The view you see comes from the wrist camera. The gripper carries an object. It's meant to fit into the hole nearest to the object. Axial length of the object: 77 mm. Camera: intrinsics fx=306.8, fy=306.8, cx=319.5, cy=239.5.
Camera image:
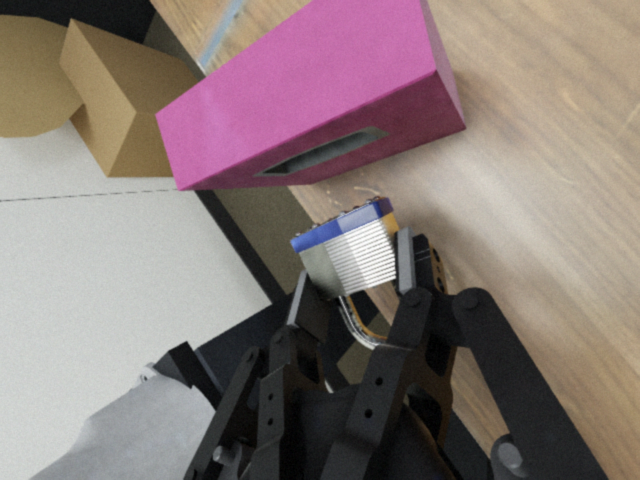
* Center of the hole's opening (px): (318, 155)
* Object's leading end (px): (335, 214)
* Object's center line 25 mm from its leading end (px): (355, 259)
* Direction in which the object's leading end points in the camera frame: [-0.41, -0.91, -0.02]
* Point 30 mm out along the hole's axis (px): (334, 215)
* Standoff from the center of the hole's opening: 29.9 mm
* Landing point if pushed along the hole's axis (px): (320, 157)

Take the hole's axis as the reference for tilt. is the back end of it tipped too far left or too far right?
right

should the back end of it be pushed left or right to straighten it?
left

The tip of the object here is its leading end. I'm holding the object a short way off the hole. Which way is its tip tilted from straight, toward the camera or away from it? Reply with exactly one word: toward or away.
away

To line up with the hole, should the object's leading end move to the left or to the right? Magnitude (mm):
0.3 mm left

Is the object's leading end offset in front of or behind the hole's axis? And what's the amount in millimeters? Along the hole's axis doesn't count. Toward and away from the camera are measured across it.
Can't tell exactly from this view: probably between 2.0 mm behind and 12.0 mm behind. A closer look or another angle would help.
